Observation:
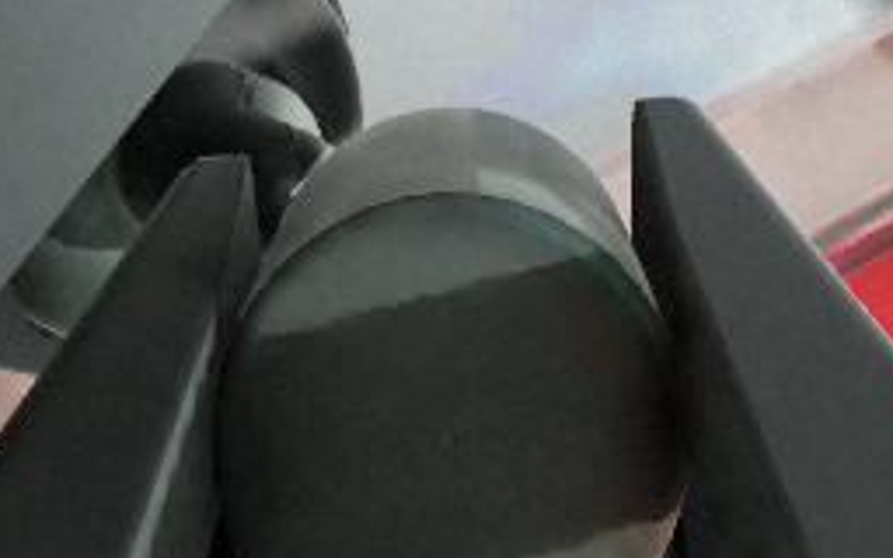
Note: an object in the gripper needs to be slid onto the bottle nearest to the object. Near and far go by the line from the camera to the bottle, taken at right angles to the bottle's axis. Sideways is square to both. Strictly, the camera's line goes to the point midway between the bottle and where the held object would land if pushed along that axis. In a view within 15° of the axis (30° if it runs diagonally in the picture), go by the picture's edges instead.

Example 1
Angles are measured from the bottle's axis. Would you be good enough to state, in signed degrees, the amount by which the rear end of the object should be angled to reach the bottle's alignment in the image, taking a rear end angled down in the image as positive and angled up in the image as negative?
-11°
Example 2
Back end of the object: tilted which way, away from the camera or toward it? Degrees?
Toward the camera, 20°
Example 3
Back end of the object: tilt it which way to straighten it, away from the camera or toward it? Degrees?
Away from the camera, 20°
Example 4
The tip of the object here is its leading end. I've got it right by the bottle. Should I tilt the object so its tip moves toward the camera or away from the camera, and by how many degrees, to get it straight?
Tip toward the camera, 20°
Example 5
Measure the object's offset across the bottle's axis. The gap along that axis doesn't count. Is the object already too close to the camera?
No
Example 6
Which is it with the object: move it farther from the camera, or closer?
Move it closer to the camera, 1 mm.
